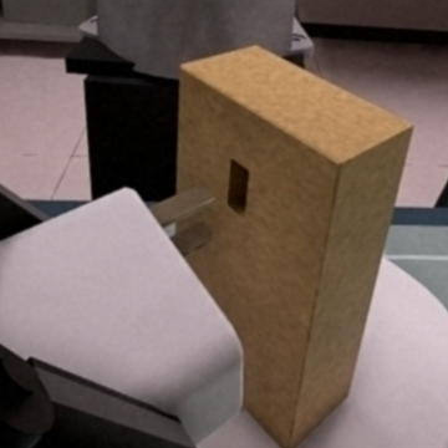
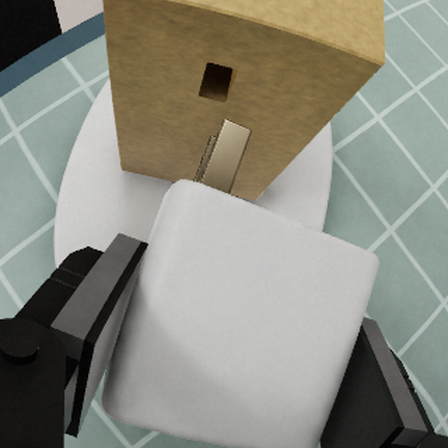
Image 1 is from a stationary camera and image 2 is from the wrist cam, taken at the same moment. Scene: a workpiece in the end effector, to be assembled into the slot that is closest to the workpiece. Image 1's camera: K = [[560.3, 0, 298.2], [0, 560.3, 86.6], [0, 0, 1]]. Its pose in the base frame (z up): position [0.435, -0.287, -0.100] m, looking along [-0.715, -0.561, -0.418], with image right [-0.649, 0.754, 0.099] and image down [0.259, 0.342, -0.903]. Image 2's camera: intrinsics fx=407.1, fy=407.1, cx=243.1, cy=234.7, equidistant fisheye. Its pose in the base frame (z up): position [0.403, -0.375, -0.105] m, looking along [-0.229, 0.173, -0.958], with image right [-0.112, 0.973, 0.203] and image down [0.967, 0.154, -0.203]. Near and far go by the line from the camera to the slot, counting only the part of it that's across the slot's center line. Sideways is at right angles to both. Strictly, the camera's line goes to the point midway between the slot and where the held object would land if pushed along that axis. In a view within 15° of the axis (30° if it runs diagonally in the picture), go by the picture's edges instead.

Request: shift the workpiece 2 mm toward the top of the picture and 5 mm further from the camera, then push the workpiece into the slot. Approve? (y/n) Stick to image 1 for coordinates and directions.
No. Swing the workpiece's back end 11° nearer to the camera, pivoting on its leading end. Turn it 5° anticlockwise, as seen from its back end. Then make that move, and guide it straight in.

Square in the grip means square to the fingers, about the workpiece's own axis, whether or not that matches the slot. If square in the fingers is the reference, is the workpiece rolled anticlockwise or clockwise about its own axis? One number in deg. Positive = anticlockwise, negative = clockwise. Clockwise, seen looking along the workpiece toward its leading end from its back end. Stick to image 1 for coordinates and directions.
-7
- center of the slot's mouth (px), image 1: (237, 188)
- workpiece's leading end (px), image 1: (210, 211)
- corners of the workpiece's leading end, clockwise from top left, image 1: (202, 181), (216, 198), (217, 240), (203, 223)
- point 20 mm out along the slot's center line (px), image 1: (171, 219)
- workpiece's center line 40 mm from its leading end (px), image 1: (31, 300)
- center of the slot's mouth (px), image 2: (216, 83)
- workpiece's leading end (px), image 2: (230, 132)
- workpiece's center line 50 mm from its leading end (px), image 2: (152, 357)
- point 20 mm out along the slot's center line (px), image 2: (198, 159)
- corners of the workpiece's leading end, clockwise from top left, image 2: (224, 117), (253, 129), (234, 146), (210, 135)
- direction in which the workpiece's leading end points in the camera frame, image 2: [0.32, -0.94, 0.12]
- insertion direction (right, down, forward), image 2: [0.16, -0.96, 0.24]
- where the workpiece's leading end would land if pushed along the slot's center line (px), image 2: (240, 84)
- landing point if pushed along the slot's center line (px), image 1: (251, 191)

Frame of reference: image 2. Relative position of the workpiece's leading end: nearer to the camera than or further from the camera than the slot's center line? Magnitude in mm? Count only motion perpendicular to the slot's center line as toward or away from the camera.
nearer, 2 mm

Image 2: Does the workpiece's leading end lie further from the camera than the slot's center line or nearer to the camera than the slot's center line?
nearer
